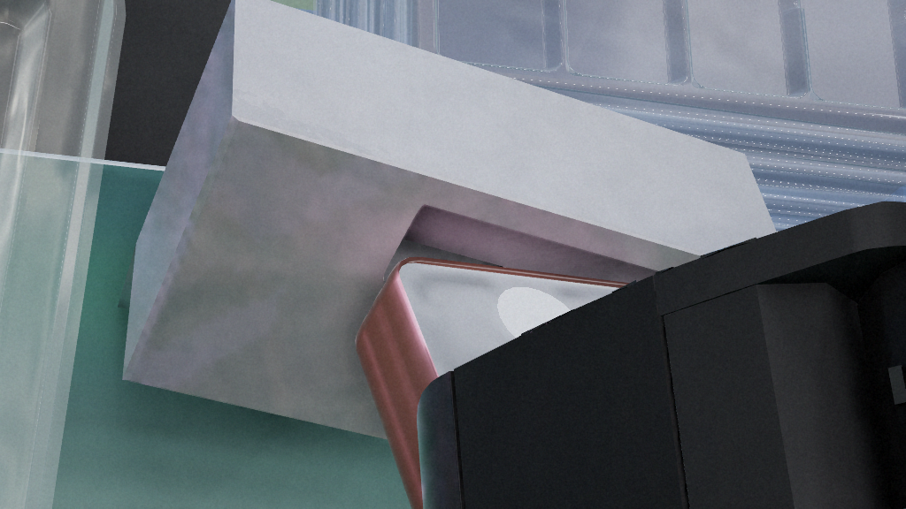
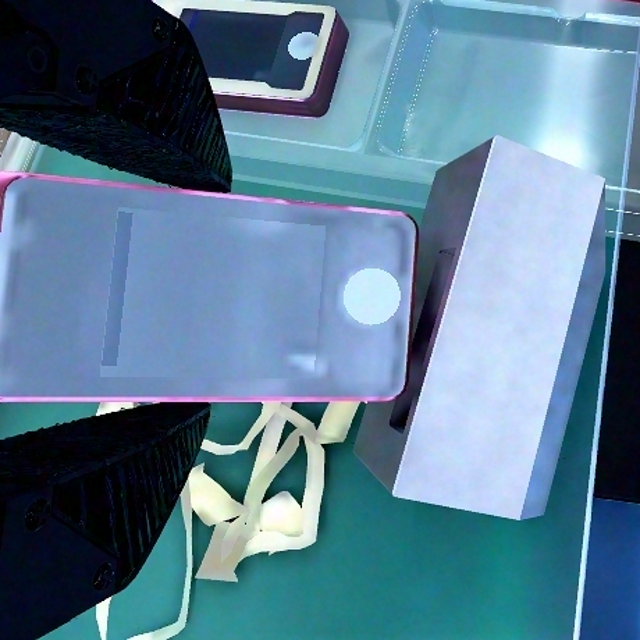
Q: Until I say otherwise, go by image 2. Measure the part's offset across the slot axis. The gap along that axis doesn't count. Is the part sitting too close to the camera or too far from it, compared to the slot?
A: Too far

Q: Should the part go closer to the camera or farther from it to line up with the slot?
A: Closer

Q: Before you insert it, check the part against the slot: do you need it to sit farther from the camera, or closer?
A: Closer

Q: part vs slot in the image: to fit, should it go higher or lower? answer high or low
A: low

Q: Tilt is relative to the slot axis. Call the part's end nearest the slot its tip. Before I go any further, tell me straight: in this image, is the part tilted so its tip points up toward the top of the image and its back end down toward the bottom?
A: Yes

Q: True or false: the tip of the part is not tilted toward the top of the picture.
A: False
